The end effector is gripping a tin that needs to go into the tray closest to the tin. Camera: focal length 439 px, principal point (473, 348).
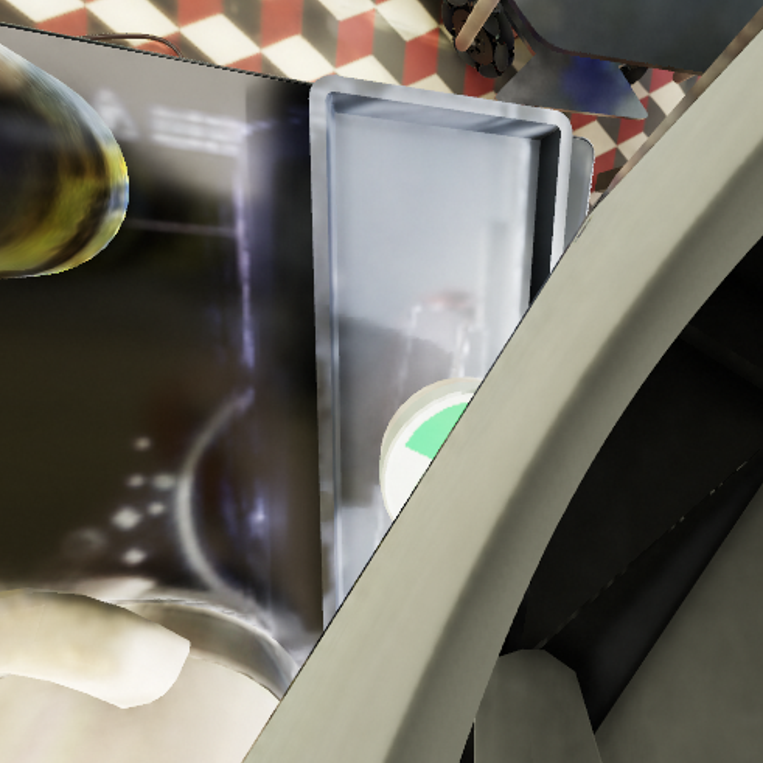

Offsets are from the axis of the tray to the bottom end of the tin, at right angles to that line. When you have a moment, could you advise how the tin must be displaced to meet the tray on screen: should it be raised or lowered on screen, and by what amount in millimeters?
Raised, 3.3 mm
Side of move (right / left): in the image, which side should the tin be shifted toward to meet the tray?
Left
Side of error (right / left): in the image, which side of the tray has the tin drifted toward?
Right
